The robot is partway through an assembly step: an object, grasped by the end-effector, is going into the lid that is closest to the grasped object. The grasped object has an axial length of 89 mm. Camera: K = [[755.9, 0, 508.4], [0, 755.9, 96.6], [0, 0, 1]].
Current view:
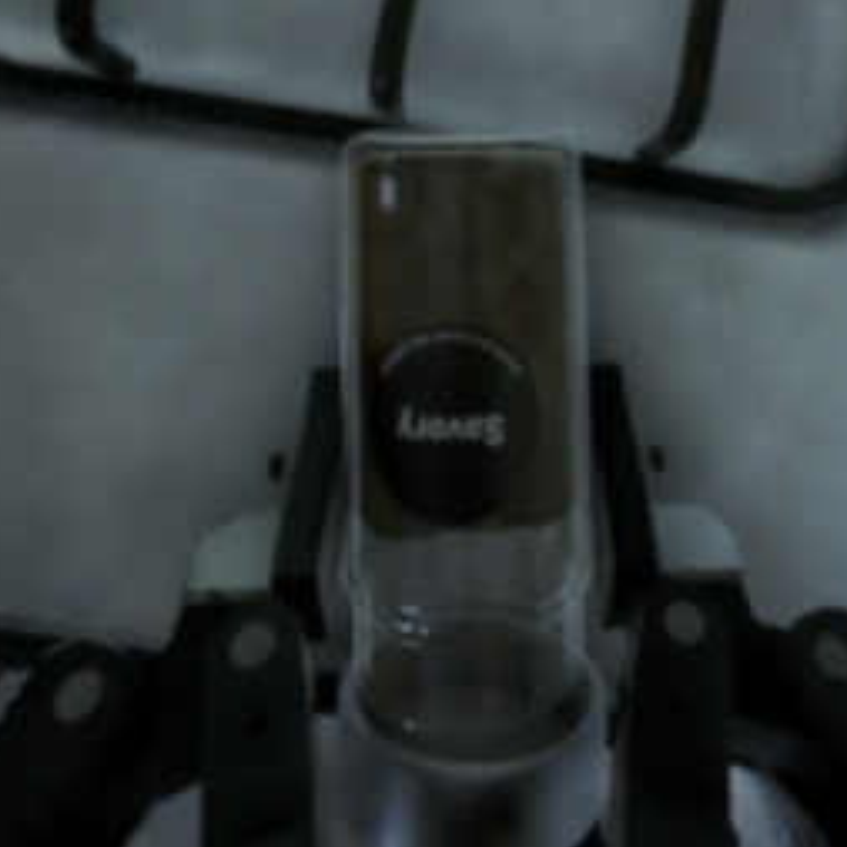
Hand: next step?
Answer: Swing the object's rear end 3.4 degrees right and 2.2 degrees away from the camera, pivoting on its leading end. Move the object 0.8 mm right and 1.6 mm toward the camera. Then guide it straight in.
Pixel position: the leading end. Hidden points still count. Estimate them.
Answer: (470, 653)
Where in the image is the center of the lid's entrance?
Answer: (473, 678)
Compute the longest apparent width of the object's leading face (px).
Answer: 229 px
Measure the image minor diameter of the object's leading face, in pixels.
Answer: 140 px
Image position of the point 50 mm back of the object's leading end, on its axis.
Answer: (465, 353)
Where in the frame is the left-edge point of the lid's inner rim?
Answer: (356, 675)
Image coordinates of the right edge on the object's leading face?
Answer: (583, 649)
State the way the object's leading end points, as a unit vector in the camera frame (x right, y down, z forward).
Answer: [0.02, 0.99, -0.12]
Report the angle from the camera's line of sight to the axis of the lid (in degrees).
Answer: 61.3 degrees
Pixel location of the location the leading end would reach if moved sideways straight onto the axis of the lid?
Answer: (474, 659)
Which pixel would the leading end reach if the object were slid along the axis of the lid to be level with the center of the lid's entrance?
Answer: (469, 672)
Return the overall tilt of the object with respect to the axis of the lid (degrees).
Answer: 4.0 degrees
